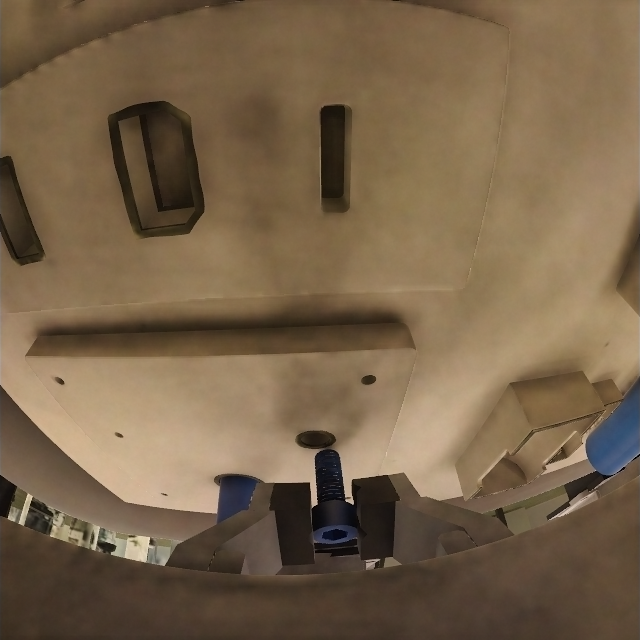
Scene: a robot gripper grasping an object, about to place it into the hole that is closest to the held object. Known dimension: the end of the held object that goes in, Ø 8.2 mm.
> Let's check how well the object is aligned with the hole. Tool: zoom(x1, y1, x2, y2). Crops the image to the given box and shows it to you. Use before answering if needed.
zoom(230, 420, 390, 580)
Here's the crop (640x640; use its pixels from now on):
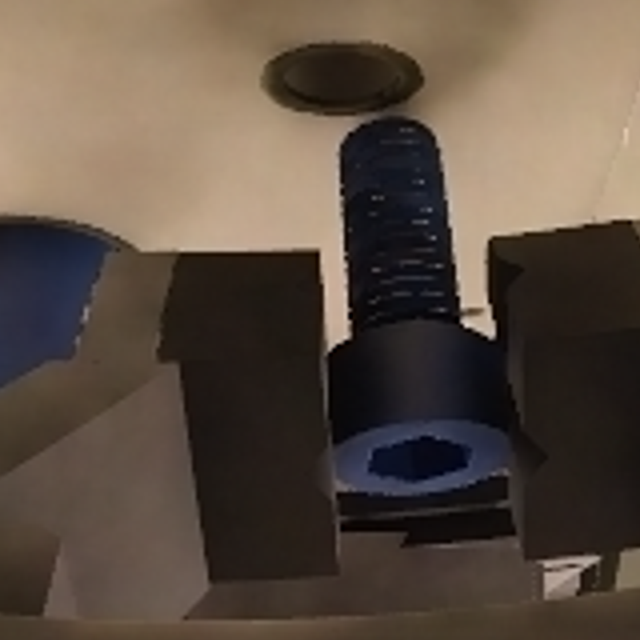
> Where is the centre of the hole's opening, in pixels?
(341, 81)
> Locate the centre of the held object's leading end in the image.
(389, 148)
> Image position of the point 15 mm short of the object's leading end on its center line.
(405, 304)
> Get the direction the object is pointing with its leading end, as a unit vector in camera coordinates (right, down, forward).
[-0.06, -0.47, 0.88]
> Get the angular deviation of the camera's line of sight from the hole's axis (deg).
62
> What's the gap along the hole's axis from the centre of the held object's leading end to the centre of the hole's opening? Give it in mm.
3 mm
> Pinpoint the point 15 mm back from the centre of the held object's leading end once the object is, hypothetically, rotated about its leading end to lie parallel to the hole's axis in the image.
(401, 322)
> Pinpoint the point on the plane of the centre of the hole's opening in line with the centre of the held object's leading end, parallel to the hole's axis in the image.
(386, 116)
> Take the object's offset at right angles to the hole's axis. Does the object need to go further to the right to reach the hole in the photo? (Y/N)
N
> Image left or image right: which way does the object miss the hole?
Image right
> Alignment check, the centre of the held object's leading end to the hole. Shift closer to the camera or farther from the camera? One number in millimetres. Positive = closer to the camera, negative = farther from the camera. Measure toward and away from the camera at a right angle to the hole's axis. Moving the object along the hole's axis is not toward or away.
7
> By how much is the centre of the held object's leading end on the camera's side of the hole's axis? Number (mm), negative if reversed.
-7
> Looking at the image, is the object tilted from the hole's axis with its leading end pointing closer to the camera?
No
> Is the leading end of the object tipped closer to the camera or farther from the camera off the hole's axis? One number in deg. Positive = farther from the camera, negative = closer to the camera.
13
